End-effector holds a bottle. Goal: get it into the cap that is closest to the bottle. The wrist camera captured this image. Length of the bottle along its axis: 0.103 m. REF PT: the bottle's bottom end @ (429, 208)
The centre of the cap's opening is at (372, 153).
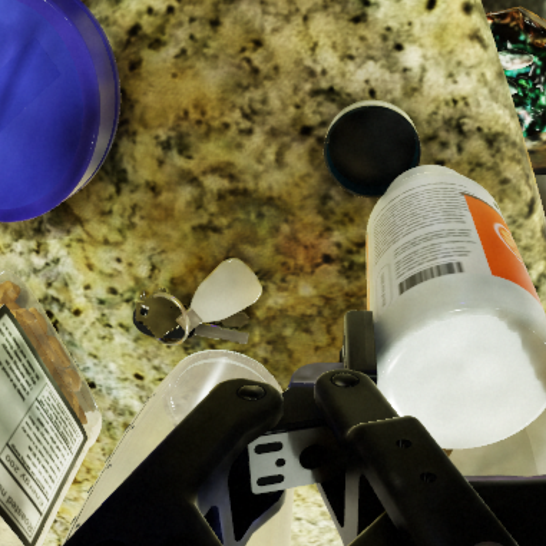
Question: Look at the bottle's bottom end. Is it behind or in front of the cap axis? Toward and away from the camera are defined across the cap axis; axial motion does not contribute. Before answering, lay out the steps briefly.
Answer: Leading end at (429, 208), cap at (372, 153)
Gap along the axis ≈ 15.8 mm
Pushed straight in, it lands at (425, 194)
Its miss has a component of 49.6 px away from the viewer
Scale that way ≈ 2.3 px/mm
Offset = 49.6 / 2.3 = 21.6 mm
Final answer: Behind
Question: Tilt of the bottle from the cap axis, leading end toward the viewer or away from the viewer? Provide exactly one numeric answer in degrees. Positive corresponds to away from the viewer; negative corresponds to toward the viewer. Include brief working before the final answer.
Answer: Leading end at (429, 208)
50 mm back along its center line: (444, 275)
If it were straight, that would be at (443, 263)
The difference has a component of 12.6 px away from the viewer
At about 2.77 px/mm, that's 12.6 / 2.77 = 4.5 mm
Its rear end leans asin(4.5 / 50) = 5° that way, so its leading end points toward the viewer
Final answer: -5
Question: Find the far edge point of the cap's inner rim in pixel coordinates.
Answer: (379, 195)
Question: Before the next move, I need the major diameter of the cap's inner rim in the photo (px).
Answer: 92 px
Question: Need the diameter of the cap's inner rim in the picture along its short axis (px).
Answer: 87 px
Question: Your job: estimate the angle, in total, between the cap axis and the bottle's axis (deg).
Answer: 5 deg
